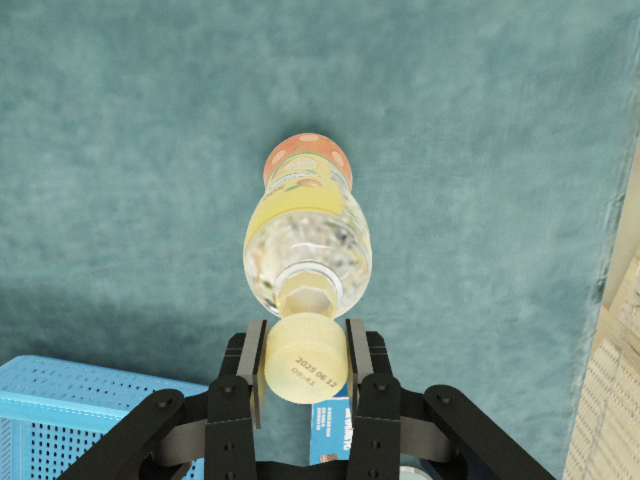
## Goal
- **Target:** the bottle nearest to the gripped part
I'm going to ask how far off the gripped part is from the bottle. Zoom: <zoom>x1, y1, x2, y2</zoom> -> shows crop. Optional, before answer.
<zoom>200, 250, 370, 420</zoom>
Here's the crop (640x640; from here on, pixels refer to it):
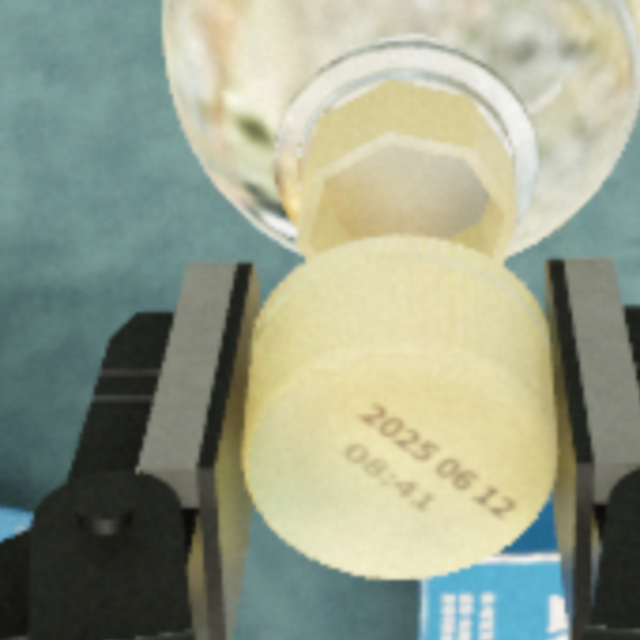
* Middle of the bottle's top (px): [406, 230]
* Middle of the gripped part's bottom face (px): [401, 354]
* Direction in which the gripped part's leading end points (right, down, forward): [-0.02, -0.48, 0.88]
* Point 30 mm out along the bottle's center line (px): [406, 391]
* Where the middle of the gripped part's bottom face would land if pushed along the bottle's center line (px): [401, 232]
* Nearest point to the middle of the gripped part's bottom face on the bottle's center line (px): [406, 352]

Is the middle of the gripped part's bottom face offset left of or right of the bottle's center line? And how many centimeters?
Left, 0.1 cm

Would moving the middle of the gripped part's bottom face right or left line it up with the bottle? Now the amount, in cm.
Right, 0.1 cm

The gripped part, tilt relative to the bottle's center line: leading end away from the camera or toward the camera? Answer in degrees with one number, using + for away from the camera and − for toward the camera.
-5

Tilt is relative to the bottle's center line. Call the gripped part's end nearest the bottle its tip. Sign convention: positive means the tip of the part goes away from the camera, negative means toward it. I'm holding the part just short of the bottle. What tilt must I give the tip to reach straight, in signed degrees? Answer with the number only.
5
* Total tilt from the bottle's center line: 5 degrees
